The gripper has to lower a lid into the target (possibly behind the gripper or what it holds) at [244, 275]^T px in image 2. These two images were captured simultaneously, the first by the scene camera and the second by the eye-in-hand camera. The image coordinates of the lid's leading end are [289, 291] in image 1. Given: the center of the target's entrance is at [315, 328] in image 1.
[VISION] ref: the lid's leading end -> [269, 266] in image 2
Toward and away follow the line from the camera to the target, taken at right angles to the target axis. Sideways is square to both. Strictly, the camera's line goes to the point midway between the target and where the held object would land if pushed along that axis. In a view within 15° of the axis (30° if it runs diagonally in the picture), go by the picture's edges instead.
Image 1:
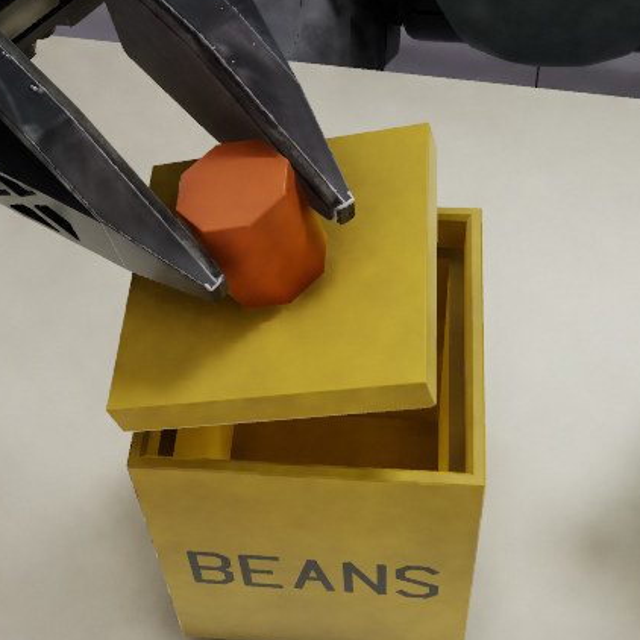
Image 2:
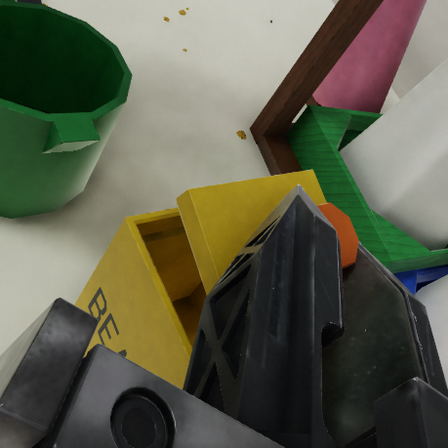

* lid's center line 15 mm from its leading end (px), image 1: [257, 232]
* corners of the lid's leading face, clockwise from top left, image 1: [171, 196], [438, 156], [437, 411], [129, 436]
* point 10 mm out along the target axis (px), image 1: [312, 290]
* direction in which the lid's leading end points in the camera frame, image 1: [0.33, 0.60, 0.73]
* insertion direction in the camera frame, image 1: [0.09, 0.63, 0.77]
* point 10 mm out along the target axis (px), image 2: [261, 256]
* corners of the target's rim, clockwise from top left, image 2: [134, 221], [267, 195], [344, 323], [212, 391]
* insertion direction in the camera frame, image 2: [-0.52, 0.65, 0.55]
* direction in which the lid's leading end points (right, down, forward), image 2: [-0.65, 0.45, 0.61]
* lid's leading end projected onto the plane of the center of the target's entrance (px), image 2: [252, 285]
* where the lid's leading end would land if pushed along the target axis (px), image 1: [293, 330]

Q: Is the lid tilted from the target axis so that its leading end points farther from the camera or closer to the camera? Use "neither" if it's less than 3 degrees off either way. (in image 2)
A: farther

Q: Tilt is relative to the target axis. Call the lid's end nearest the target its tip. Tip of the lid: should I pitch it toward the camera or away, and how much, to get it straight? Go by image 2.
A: Toward, 3.9°

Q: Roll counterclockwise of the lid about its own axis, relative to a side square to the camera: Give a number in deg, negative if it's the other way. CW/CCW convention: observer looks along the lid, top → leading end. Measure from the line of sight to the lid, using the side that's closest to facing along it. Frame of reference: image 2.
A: -5.9

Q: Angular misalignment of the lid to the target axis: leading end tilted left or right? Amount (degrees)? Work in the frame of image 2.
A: 13.6 degrees left

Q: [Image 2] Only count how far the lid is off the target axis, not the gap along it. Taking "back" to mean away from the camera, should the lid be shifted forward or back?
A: back

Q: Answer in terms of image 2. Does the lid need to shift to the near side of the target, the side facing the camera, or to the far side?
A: far
